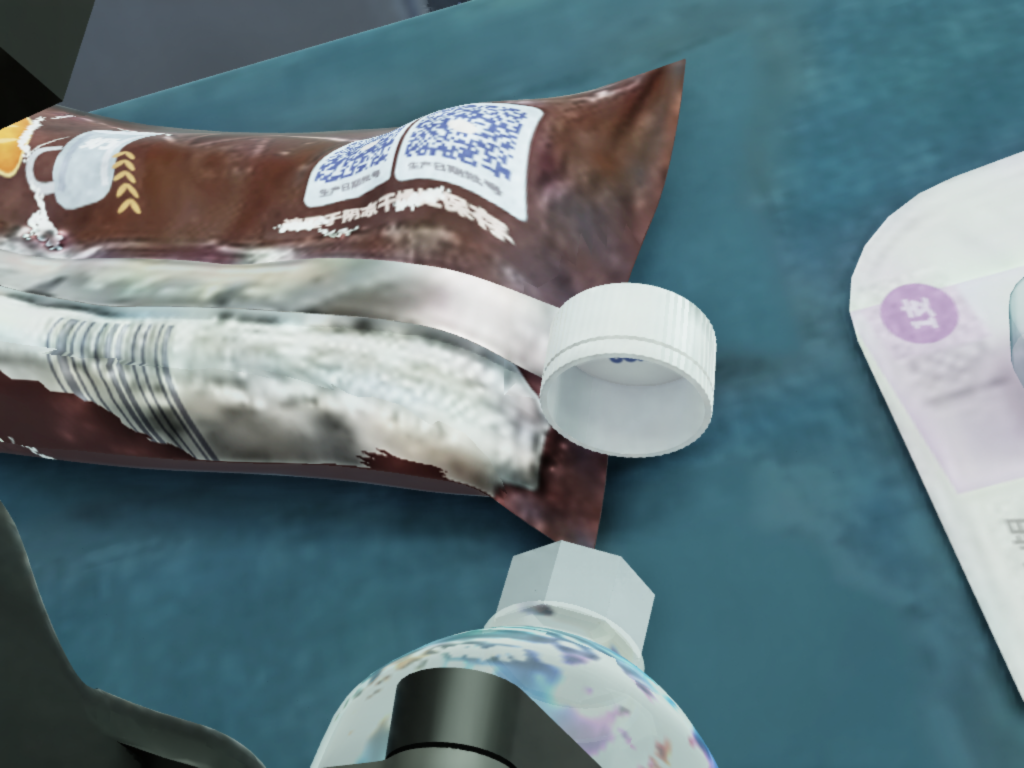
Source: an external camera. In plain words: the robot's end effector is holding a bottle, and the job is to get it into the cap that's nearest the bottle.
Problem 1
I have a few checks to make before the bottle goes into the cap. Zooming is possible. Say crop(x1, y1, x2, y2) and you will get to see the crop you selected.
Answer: crop(320, 180, 890, 750)
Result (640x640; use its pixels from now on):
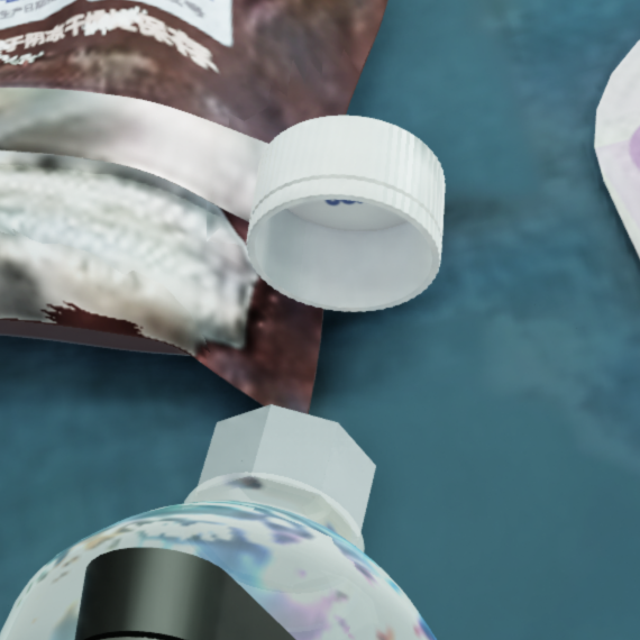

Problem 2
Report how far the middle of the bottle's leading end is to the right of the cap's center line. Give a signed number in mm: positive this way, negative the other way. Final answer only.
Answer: -4.1

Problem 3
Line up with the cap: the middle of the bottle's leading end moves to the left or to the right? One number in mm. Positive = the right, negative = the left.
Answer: 4.1

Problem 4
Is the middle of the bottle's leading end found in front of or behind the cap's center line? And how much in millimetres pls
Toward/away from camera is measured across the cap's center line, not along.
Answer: 5.8 mm in front

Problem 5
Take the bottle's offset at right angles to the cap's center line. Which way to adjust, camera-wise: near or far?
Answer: Far.

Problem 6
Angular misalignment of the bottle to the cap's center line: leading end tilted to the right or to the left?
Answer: Right

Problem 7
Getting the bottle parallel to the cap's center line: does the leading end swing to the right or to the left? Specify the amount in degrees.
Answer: 6 deg left

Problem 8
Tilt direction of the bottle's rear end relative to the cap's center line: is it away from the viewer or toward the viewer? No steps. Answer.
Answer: Toward

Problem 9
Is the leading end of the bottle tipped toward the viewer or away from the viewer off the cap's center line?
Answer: Away
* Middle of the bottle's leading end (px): (290,464)
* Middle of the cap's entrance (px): (342,255)
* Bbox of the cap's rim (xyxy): [255, 199, 431, 307]
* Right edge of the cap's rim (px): (431,265)
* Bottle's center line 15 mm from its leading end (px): (268,546)
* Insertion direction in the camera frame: [0.12, -0.78, 0.61]
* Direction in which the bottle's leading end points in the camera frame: [0.22, -0.68, 0.70]
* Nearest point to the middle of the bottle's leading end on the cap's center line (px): (317,489)
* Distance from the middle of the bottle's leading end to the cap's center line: 7.1 mm
